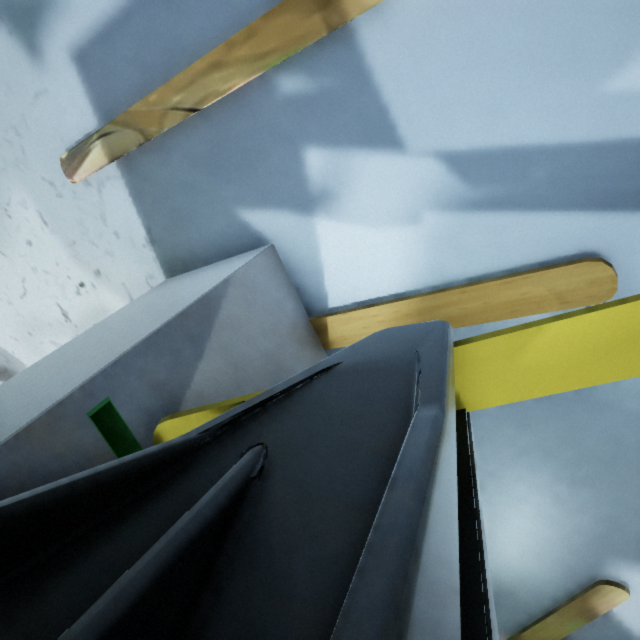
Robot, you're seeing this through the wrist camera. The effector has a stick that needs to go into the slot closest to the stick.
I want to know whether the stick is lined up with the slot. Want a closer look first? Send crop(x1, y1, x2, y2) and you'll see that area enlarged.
crop(50, 330, 240, 520)
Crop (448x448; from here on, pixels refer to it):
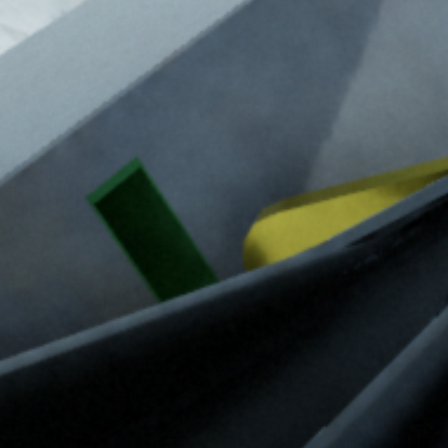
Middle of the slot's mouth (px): (169, 261)
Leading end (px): (255, 279)
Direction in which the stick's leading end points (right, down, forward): [-0.95, 0.26, 0.20]
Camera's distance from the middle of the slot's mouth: 10.0 cm
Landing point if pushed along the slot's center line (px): (227, 280)
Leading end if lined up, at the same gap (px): (198, 260)
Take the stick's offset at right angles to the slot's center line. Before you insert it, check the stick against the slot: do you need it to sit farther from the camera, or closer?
Closer
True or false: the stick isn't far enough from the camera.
False
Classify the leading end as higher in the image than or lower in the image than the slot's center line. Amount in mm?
Lower, 2 mm
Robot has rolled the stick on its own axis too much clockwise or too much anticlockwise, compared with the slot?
anticlockwise
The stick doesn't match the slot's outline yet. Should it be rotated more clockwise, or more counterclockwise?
It should be rotated more clockwise.
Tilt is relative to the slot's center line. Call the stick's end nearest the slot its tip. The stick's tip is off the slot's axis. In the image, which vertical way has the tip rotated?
Down
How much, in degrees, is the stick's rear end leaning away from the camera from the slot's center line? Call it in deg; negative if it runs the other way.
21.5
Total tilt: 23.4°
